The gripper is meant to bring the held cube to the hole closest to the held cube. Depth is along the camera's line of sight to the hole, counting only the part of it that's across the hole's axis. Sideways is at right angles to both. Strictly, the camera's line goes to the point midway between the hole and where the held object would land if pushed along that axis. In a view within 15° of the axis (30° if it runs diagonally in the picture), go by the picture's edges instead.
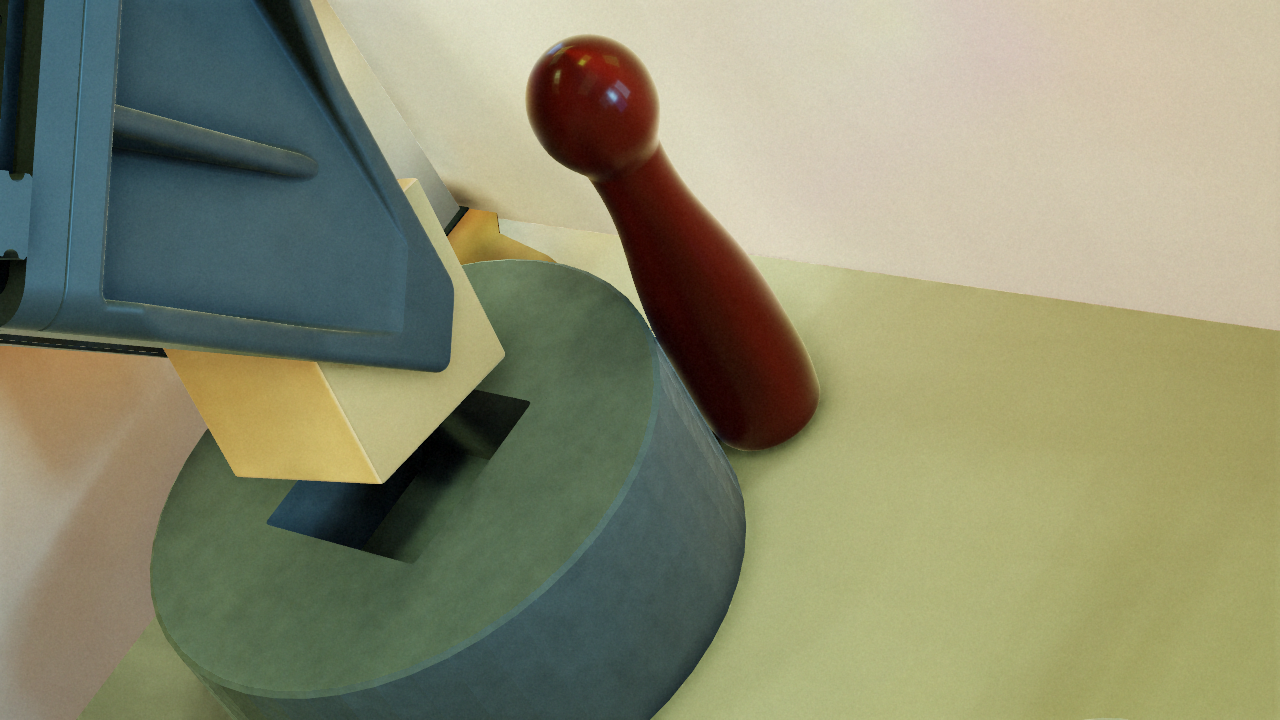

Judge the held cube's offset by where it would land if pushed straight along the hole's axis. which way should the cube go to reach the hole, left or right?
left
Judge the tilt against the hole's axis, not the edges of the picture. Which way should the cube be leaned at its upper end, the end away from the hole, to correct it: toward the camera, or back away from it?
Toward the camera
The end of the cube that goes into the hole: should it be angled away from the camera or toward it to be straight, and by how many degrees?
Away from the camera, 11°
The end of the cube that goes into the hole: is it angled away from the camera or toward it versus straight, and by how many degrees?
Toward the camera, 11°
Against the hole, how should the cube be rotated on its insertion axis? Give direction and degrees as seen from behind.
Clockwise 5°
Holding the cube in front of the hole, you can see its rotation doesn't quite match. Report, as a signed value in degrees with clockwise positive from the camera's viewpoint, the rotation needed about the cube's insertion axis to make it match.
+5 degrees
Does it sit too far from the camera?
No.
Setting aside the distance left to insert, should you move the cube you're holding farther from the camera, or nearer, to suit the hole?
Farther
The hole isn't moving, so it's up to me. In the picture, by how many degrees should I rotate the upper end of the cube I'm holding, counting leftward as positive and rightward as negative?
7°
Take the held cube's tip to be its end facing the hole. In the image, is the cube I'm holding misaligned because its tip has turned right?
No
